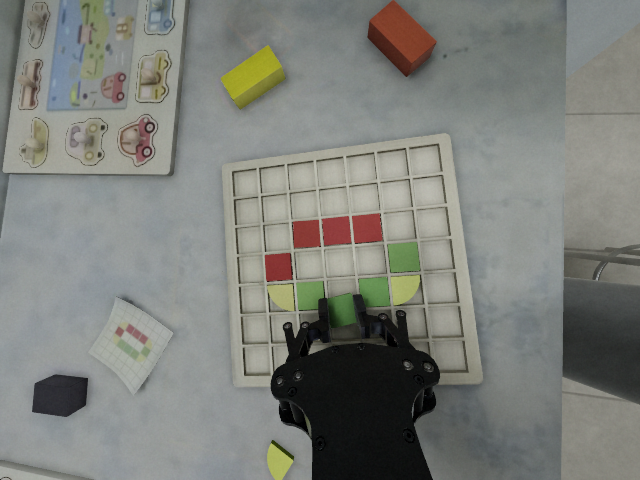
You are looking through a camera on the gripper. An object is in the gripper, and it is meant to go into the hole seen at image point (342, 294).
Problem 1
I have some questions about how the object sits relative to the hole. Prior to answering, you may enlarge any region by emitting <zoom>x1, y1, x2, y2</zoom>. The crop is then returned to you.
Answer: <zoom>290, 270, 390, 370</zoom>
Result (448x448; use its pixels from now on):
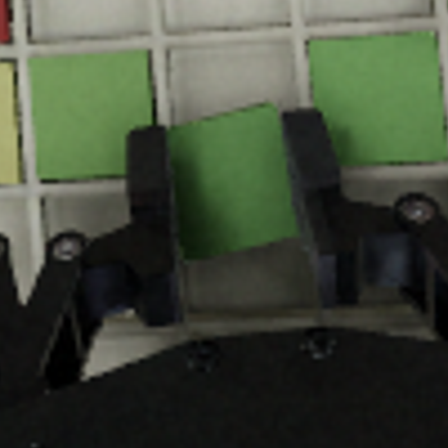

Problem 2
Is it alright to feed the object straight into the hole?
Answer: Not yet. Swing the object's rear end 3 deg to the left and 3 deg toward the bottom of the picture, pivoting on its leading end. Twist it 10 deg clockwise, as seen from its rear end. Shift the object 1 mm to the right and 13 mm toward the top of the picture. Then guide it straight in.

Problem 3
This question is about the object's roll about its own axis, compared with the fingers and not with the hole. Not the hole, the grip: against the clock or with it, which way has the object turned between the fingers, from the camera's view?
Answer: against

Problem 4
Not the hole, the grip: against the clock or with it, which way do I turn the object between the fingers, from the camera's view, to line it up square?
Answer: with
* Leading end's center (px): (228, 178)
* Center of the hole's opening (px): (233, 108)
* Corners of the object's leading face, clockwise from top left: (151, 130), (273, 99), (307, 226), (183, 257)
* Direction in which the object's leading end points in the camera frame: [0.05, 0.10, 0.99]

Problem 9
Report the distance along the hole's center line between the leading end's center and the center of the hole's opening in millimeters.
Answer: Hard to tell when looking along the axis: roughly 0 to 10 mm. A look from the side would settle it.
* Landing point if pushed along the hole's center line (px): (228, 173)
